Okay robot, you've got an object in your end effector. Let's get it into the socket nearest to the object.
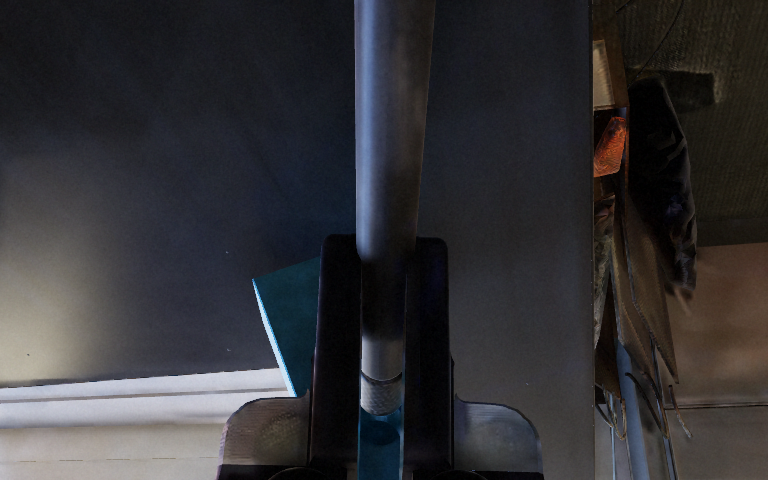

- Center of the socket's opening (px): (378, 422)
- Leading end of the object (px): (380, 398)
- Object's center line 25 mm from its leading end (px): (382, 333)
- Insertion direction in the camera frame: [-0.02, 0.51, 0.86]
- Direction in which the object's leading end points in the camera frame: [-0.02, 0.62, 0.79]
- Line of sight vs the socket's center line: 18°
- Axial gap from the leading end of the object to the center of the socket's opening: 5.9 mm
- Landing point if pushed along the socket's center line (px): (379, 407)

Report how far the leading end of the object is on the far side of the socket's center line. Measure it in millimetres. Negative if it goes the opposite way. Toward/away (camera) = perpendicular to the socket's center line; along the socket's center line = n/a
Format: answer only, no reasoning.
3.1

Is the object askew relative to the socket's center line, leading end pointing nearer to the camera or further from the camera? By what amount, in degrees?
8° nearer

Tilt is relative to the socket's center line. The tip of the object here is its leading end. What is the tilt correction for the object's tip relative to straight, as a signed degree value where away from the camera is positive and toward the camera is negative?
+8°
